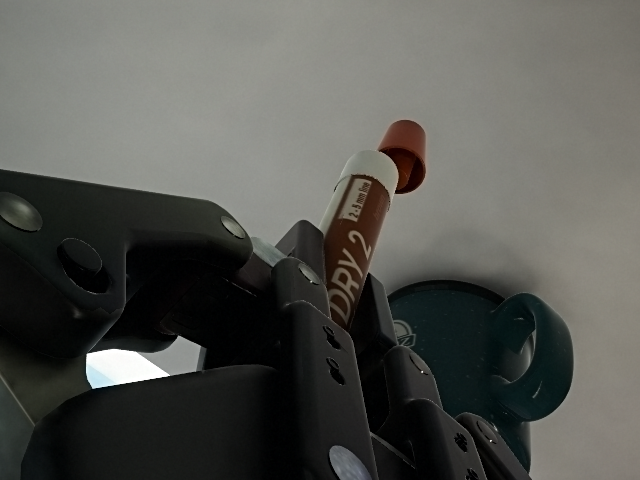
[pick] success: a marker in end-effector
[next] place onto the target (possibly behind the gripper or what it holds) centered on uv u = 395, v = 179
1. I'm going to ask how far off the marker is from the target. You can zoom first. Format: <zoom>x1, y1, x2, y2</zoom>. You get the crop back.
<zoom>310, 110, 420, 220</zoom>
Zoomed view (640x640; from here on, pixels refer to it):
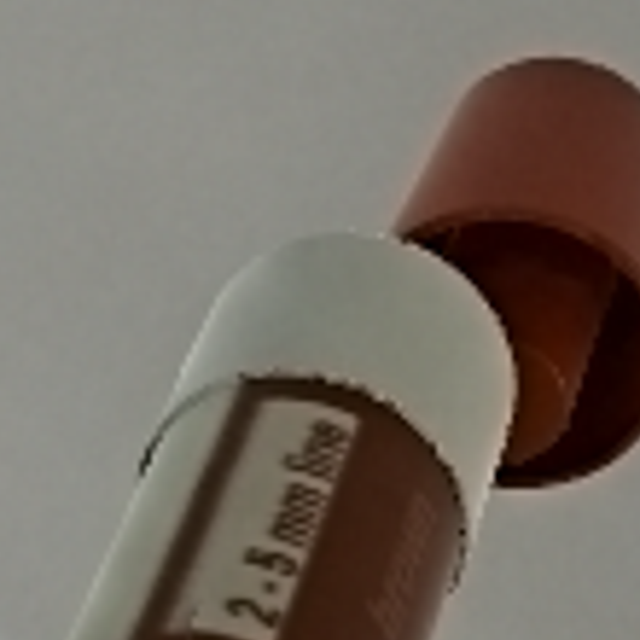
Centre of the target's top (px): (495, 403)
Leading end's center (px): (359, 367)
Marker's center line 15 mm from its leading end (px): (308, 504)
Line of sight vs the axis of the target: 33°
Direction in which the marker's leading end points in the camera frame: [0.24, -0.56, 0.79]
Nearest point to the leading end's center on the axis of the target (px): (486, 442)
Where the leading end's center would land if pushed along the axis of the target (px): (370, 329)
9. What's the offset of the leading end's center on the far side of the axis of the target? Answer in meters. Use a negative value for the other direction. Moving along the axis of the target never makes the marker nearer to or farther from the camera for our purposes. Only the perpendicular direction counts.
-0.0026
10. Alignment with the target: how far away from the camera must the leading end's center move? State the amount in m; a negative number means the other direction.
0.0026
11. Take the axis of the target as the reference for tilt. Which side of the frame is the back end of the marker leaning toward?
Left
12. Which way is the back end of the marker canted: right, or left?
It's canted left.
